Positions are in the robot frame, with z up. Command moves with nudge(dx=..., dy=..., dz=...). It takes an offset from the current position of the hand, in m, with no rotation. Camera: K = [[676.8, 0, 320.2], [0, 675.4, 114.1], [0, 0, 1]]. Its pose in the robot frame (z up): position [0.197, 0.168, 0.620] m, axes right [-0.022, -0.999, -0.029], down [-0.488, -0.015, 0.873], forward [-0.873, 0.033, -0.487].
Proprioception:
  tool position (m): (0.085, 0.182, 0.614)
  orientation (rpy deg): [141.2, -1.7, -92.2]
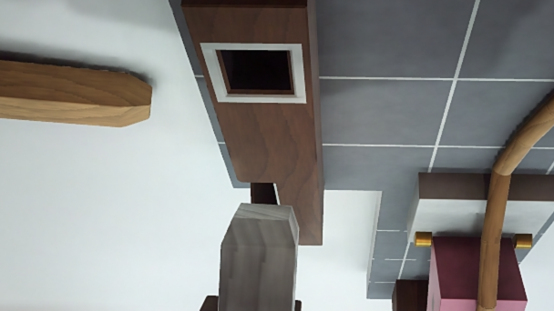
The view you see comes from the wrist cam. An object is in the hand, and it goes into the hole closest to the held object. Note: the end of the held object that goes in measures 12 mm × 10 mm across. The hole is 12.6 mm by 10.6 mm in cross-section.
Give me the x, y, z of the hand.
(0.085, 0.182, 0.614)
